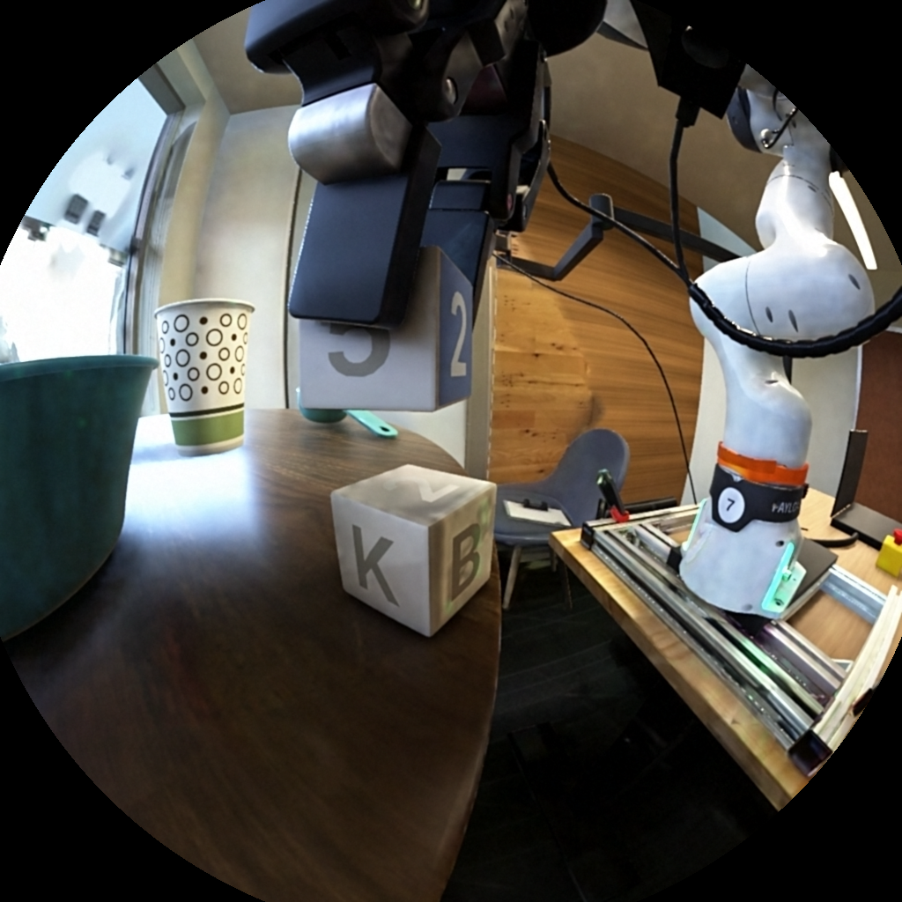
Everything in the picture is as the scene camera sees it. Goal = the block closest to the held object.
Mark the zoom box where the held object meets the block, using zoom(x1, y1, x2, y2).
zoom(170, 280, 500, 610)
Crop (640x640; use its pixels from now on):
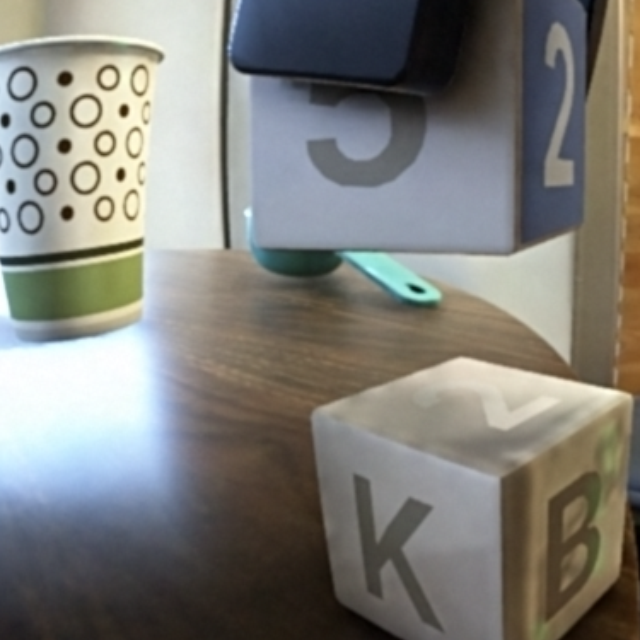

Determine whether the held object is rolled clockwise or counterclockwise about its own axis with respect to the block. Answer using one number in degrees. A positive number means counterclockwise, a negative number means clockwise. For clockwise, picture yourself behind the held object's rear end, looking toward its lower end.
17.9

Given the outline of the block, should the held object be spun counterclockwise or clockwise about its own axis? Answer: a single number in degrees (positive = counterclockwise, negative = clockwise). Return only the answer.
-17.9

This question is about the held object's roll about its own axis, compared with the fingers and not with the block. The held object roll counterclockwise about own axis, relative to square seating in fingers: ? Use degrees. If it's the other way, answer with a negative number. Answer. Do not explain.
6.2

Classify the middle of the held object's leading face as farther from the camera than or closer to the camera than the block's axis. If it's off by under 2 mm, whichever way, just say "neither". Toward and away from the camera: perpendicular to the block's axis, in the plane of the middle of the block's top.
neither
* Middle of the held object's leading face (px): (432, 238)
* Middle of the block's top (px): (476, 400)
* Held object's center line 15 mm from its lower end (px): (431, 107)
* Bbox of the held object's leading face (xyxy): [247, 226, 585, 258]
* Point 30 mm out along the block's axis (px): (475, 151)
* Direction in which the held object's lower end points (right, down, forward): [-0.01, 0.97, 0.24]
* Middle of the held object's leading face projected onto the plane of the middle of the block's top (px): (435, 403)
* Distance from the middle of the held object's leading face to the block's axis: 5.0 mm
